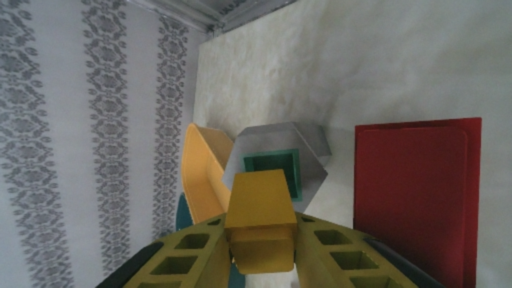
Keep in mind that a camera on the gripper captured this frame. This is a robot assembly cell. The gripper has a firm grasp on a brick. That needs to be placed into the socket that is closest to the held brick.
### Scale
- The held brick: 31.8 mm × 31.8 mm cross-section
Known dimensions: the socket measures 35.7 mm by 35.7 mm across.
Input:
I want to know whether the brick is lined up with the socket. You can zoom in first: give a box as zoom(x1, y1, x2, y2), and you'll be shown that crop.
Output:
zoom(190, 100, 350, 260)
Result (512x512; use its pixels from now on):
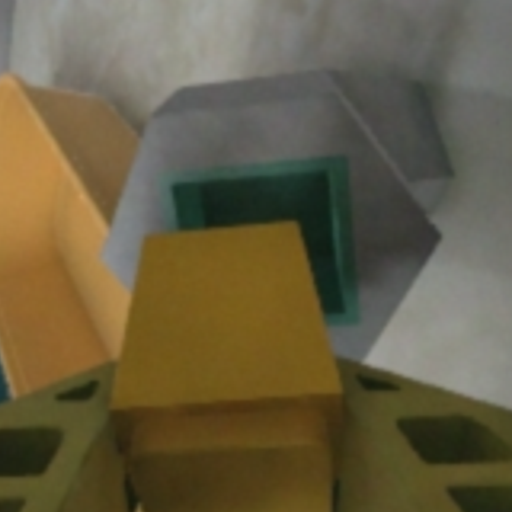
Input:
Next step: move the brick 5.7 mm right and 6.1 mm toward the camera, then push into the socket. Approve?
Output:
No. Swing the brick's rear end 10 degrees left and 8 degrees toward the camera, pivoting on its leading end. Twist it 3 degrees counterclockwise, as seen from its rear end. Then make that move, and push it straight in.
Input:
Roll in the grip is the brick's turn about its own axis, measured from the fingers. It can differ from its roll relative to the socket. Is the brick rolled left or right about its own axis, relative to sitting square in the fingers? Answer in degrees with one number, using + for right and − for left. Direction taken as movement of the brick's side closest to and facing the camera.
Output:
-5
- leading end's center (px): [227, 286]
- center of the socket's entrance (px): [259, 249]
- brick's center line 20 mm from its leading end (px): [230, 364]
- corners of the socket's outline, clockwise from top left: [170, 183], [333, 169], [345, 314], [195, 319]
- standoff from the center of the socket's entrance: 7.3 mm
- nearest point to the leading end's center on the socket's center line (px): [257, 267]
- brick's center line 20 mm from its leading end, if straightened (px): [214, 350]
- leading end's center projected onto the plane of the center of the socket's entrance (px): [231, 268]
